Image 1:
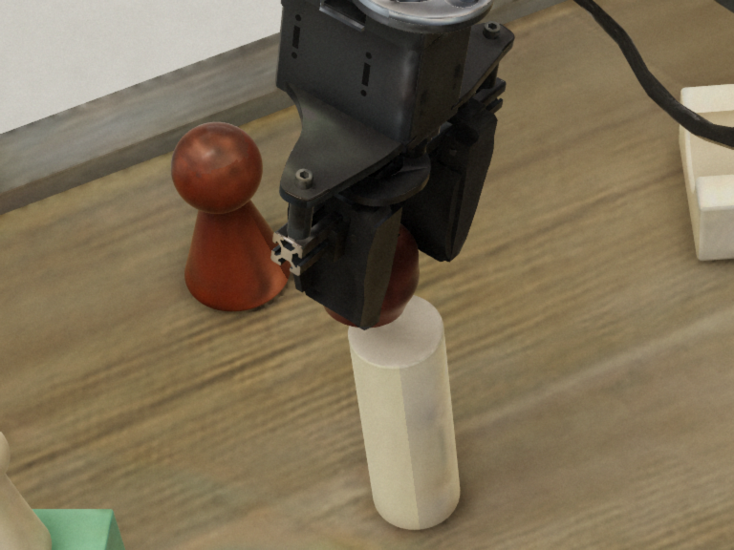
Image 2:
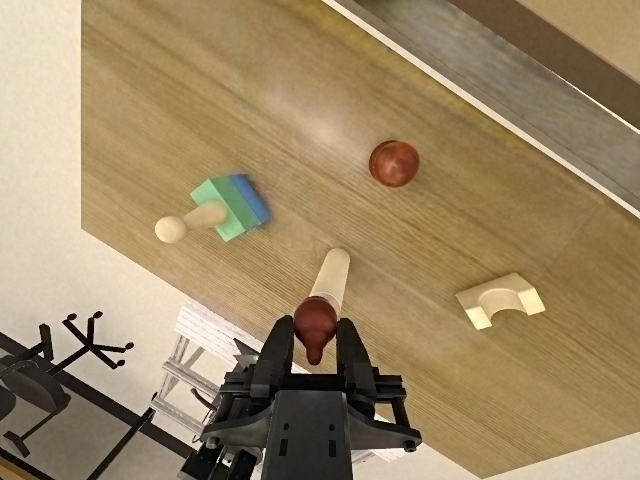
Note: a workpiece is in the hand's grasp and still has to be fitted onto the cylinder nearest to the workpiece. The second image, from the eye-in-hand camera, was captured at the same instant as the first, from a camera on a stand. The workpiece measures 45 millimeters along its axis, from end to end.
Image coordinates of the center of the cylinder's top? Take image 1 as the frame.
(395, 328)
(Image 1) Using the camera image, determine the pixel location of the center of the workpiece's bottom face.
(364, 300)
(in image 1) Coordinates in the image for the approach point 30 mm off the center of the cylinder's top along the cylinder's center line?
(387, 265)
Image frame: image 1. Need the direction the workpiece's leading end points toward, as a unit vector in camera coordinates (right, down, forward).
[-0.04, 0.77, 0.64]
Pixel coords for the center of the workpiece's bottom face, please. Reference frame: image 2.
(315, 308)
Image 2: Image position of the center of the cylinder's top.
(323, 307)
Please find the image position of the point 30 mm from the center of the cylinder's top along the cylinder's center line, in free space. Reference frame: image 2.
(314, 334)
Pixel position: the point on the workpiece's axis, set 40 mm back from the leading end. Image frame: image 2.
(314, 354)
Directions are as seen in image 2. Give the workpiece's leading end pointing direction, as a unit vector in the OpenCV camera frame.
[0.00, -0.39, 0.92]
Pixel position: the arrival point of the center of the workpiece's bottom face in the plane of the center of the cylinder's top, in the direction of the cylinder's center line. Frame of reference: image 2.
(319, 298)
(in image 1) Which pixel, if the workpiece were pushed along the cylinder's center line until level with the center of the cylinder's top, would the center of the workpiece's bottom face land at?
(367, 326)
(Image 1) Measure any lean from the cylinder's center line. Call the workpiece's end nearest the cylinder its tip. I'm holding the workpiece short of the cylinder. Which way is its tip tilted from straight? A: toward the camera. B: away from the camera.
A
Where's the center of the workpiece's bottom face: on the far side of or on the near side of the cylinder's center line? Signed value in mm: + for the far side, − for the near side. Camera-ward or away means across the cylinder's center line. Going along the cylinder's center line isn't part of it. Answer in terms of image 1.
2.3
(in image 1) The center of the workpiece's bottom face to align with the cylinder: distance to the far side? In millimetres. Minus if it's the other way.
-2.3
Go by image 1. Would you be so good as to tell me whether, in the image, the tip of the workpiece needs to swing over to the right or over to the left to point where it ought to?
It needs to swing 8° over to the right.
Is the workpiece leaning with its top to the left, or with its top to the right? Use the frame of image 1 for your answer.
Top to the right
